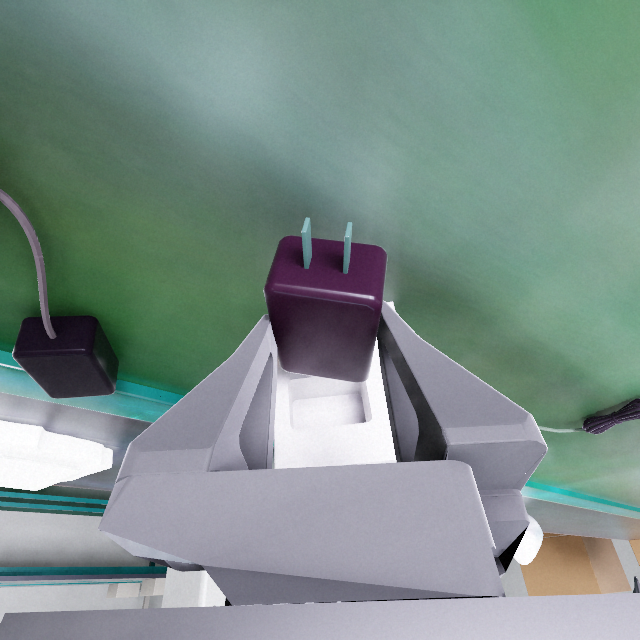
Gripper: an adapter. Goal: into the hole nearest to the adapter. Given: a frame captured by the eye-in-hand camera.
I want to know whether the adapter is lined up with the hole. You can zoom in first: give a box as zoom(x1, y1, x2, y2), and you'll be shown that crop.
zoom(210, 160, 550, 500)
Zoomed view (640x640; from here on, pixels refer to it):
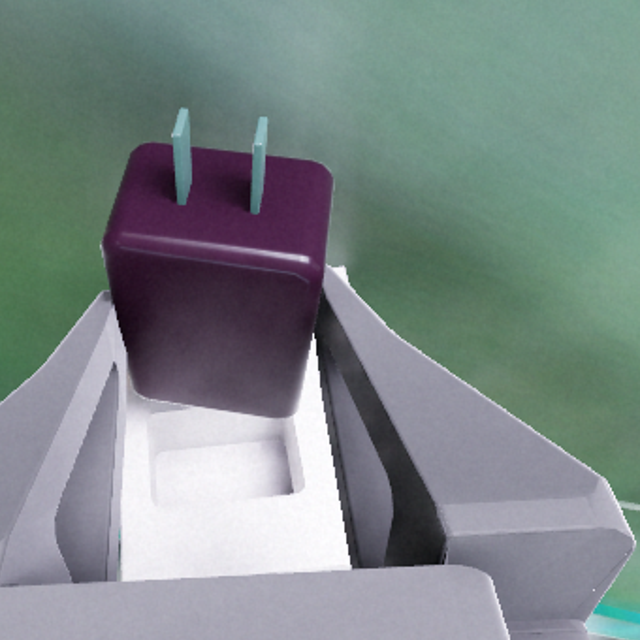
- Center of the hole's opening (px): (223, 452)
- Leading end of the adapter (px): (221, 365)
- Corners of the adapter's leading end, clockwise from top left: (160, 312), (301, 332), (289, 424), (137, 400)
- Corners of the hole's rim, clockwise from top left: (145, 413), (290, 399), (307, 492), (151, 509)
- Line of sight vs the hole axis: 23 deg
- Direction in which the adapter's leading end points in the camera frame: [0.02, 0.56, 0.83]
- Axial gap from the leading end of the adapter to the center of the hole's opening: 27.4 mm
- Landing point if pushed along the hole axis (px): (222, 415)
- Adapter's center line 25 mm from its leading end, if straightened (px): (220, 307)

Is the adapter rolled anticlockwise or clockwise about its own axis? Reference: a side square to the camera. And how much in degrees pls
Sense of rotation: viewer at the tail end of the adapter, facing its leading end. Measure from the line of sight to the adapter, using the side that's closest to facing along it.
10 deg clockwise

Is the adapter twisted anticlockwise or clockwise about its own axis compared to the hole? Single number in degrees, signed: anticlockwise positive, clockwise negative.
-16

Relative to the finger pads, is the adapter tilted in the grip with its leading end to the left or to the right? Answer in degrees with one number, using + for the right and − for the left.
-3

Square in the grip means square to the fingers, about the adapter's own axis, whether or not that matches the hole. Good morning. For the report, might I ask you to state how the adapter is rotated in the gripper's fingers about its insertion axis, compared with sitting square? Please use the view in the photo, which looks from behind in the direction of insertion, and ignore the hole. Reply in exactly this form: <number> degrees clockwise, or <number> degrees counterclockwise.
12 degrees clockwise

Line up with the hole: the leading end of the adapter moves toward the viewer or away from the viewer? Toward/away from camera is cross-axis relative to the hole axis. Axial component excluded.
Toward

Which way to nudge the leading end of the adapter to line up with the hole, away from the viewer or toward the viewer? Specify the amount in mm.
10.5 mm toward
